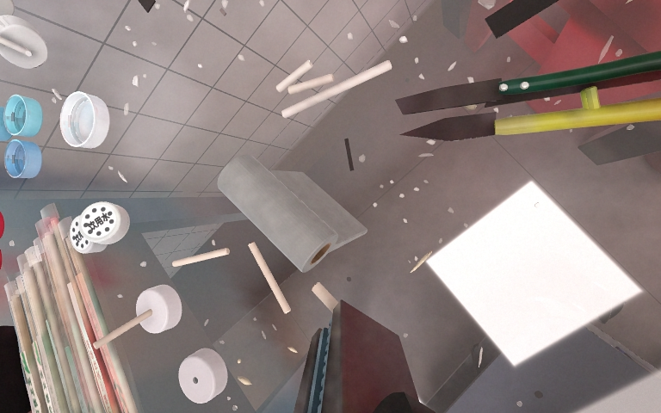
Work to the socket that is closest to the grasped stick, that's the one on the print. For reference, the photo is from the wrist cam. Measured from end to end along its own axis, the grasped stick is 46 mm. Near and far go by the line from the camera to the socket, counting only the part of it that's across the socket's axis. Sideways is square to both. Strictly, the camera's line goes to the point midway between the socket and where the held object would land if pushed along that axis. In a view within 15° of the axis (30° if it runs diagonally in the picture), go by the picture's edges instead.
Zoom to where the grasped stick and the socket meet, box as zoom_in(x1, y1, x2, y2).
zoom_in(270, 220, 370, 320)
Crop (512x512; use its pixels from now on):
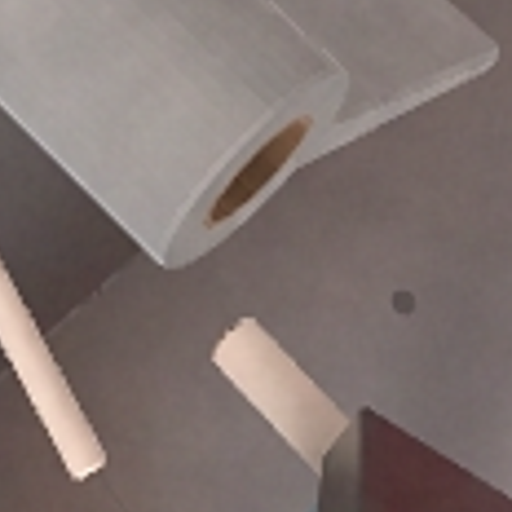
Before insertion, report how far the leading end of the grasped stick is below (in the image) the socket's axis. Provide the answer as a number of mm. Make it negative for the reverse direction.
10.0
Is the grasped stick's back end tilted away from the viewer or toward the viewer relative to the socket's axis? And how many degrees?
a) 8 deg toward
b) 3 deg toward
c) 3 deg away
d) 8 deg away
a
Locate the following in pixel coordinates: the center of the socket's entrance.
x=259, y=171
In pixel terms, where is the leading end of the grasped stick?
x=229, y=335
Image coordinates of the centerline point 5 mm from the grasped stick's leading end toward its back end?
x=275, y=384
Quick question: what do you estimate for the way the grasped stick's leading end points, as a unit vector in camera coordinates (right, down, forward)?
[-0.68, -0.61, 0.42]
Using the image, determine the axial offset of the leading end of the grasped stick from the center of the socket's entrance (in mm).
6.5 mm
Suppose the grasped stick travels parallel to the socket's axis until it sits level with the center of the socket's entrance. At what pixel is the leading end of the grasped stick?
x=168, y=273
